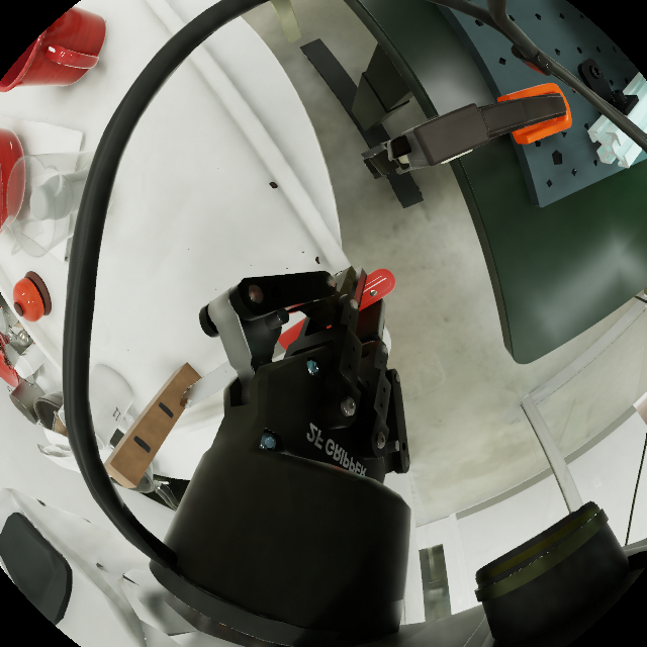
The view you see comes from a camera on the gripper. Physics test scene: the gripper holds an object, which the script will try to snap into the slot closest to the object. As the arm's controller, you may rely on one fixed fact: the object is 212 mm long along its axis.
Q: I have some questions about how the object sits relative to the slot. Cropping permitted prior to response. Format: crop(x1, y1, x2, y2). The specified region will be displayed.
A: crop(110, 340, 220, 450)
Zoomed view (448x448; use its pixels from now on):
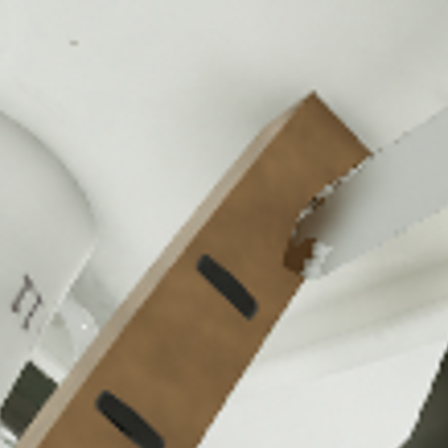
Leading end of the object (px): (287, 267)
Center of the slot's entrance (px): (228, 285)
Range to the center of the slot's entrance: 29.0 cm
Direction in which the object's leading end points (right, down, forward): [-0.82, 0.51, 0.27]
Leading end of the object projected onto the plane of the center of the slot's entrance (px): (240, 294)
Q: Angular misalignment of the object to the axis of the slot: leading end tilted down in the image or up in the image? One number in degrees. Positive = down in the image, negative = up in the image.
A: 2
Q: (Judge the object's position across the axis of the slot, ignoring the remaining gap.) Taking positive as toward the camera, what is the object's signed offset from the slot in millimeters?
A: -2 mm
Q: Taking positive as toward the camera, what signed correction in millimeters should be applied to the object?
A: +2 mm
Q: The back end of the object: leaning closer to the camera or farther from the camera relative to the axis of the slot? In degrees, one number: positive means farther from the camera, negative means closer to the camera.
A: 4
